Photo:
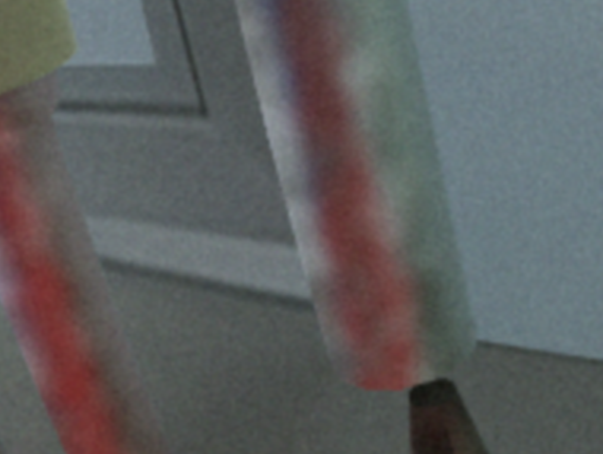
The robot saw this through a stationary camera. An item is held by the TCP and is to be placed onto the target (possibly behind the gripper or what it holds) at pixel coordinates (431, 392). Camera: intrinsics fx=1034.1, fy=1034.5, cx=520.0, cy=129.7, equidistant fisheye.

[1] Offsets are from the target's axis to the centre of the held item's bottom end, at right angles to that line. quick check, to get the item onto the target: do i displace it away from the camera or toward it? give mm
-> toward the camera, 4.8 mm

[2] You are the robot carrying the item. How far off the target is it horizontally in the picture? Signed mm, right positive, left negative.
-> -1.2 mm

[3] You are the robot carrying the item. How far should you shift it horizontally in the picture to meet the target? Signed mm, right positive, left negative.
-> +1.2 mm

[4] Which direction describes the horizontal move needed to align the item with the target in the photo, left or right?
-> Right
